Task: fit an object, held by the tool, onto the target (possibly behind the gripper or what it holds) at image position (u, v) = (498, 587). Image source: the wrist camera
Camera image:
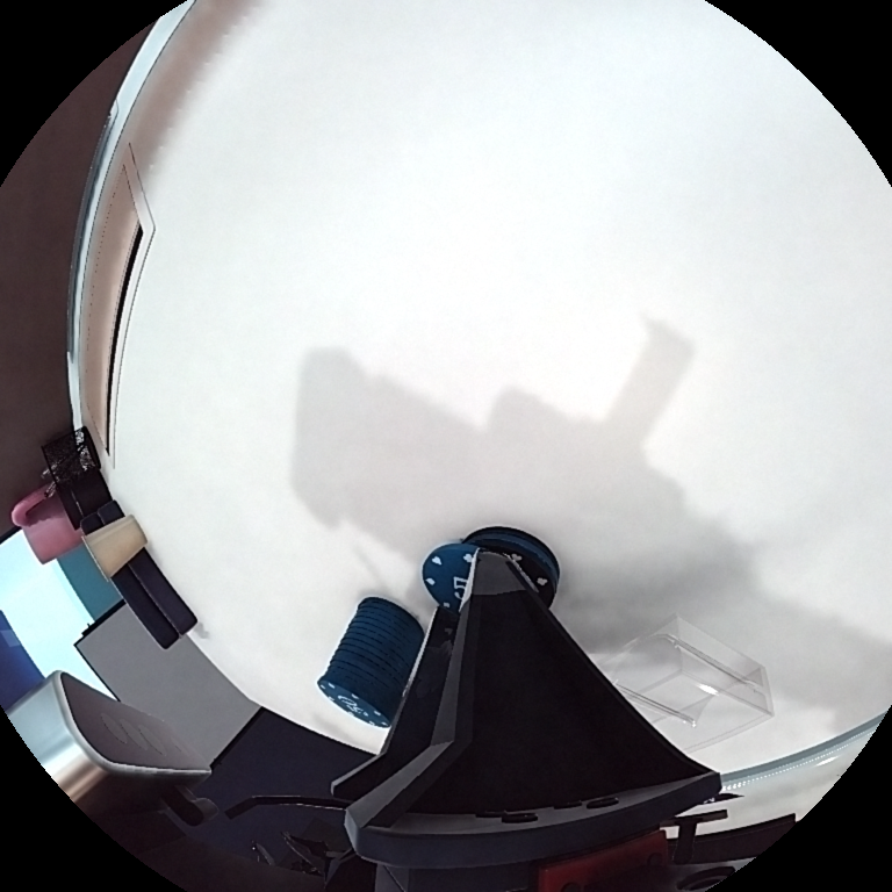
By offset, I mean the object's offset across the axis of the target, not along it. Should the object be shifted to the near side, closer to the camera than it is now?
No
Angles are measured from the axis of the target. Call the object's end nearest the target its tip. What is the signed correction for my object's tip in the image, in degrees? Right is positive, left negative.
-2°
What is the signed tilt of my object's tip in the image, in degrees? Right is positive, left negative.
2°
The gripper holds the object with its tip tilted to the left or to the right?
The tip is tilted to the right.
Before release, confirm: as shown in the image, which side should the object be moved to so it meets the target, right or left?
Right
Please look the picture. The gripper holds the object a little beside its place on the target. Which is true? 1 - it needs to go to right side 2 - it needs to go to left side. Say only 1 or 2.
1
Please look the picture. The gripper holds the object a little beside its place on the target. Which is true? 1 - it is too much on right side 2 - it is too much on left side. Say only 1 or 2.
2
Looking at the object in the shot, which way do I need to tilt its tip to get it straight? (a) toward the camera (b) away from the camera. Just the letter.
b
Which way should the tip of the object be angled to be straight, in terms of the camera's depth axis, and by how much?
Away from the camera, 3°
